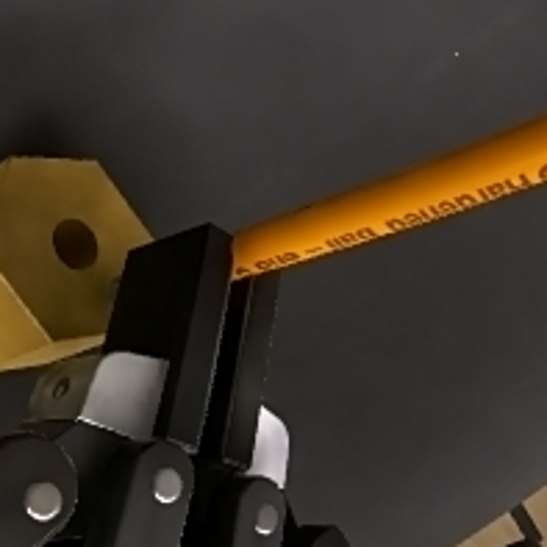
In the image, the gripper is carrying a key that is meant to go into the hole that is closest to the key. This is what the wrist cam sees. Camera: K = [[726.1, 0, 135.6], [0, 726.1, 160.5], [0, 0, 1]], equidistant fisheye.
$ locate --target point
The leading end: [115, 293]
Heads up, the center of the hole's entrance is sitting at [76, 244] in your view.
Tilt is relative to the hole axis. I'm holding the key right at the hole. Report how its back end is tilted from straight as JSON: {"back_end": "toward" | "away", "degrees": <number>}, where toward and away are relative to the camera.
{"back_end": "toward", "degrees": 4}
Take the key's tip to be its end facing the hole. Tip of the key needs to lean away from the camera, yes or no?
No
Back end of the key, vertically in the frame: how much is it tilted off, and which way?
4°, down
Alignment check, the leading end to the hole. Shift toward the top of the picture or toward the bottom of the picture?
up
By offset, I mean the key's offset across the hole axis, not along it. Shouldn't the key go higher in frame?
Yes
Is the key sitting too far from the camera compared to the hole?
Yes
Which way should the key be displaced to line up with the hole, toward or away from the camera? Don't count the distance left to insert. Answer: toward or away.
toward
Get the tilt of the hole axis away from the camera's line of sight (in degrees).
41
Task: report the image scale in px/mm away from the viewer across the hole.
3.8
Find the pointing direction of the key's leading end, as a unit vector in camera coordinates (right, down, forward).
[-0.62, 0.32, 0.72]
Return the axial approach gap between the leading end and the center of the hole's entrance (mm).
2
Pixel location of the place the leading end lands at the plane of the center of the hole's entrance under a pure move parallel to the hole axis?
[109, 295]
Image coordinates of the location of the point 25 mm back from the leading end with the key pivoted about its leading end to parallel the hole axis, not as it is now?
[202, 253]
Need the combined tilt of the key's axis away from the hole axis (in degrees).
6
